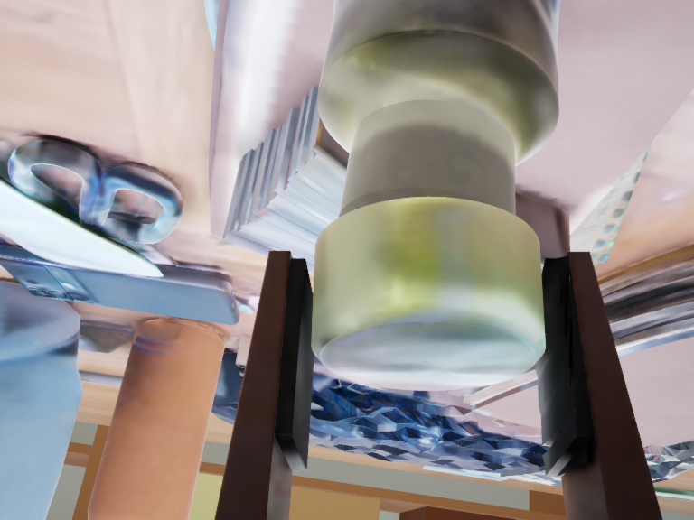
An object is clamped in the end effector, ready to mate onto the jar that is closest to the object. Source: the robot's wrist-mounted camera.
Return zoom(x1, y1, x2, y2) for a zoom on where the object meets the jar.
zoom(260, 80, 590, 410)
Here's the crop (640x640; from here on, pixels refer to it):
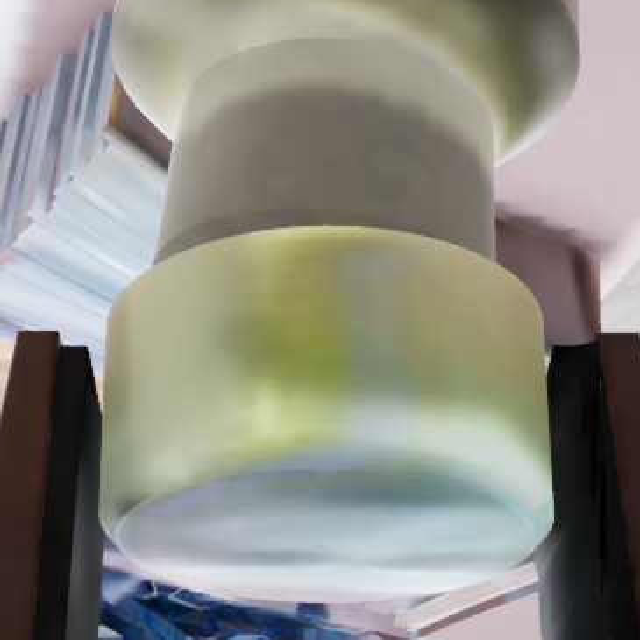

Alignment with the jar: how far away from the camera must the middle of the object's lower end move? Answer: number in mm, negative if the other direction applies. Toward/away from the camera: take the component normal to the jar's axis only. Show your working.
Leading end at (321, 342), jar at (319, 297)
Gap along the axis ≈ 6.9 mm
Pushed straight on, it lands at (325, 286)
Its miss has a component of 11.3 px nearer to the camera
Scale that way ≈ 4.18 px/mm
Offset = 11.3 / 4.18 = 2.7 mm
Answer: 2.7

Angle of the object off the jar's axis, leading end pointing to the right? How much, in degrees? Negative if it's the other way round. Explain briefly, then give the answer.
Leading end at (321, 342)
20 mm back along its center line: (324, 518)
If it were straight, that would be at (306, 518)
The difference has a component of 17.9 px to the right
At about 9.86 px/mm, that's 17.9 / 9.86 = 1.8 mm
Its tail end leans asin(1.8 / 20) = 5° that way, so its leading end points to the left
Answer: -5

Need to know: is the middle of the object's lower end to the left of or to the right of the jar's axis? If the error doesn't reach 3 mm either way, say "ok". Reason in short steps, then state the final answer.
Leading end at (321, 342), jar at (319, 297)
Gap along the axis ≈ 6.9 mm
Pushed straight on, it lands at (325, 286)
Its miss has a component of 5.2 px to the right
Scale that way ≈ 8.99 px/mm
Offset = 5.2 / 8.99 = 0.6 mm
Answer: ok

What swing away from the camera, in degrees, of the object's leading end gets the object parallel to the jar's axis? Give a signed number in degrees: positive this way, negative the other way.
-1

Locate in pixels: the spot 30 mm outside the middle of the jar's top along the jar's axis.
(297, 554)

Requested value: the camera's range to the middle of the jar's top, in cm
14.8 cm

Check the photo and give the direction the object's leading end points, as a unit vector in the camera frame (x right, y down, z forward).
[0.03, -0.90, 0.44]

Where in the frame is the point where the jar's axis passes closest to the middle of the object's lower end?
(314, 352)
